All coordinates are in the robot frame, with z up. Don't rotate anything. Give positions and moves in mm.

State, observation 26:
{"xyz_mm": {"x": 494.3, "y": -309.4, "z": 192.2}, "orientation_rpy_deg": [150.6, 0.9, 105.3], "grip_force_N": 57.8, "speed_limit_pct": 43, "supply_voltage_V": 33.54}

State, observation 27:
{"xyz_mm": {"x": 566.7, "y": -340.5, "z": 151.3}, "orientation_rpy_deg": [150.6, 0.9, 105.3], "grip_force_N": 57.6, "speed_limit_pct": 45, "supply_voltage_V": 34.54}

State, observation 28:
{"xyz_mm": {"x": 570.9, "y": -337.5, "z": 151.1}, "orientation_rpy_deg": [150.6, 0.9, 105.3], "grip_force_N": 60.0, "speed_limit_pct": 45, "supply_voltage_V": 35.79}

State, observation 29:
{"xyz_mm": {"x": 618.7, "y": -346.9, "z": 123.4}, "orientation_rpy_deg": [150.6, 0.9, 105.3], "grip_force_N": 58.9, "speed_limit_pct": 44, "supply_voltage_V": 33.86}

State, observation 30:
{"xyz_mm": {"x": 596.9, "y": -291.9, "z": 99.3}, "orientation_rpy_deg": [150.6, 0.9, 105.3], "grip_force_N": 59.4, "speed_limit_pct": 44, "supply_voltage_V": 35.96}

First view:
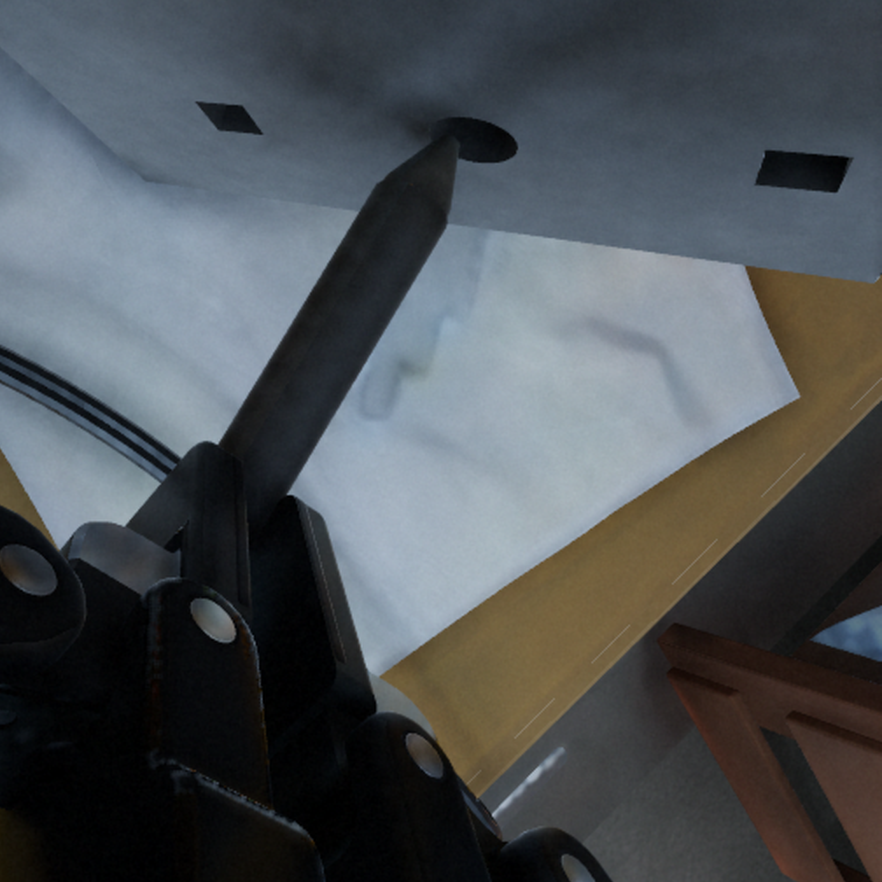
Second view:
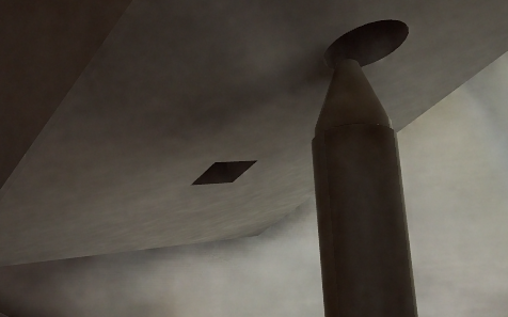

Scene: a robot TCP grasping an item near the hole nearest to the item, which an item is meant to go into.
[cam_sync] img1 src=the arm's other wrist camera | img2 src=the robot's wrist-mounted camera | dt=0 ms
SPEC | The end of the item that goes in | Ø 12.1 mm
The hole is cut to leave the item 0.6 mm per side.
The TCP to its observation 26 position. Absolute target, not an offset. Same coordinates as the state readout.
{"x": 494.3, "y": -309.4, "z": 192.2}
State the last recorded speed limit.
44%
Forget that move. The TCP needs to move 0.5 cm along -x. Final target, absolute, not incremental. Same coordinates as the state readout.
{"x": 591.9, "y": -291.9, "z": 99.3}
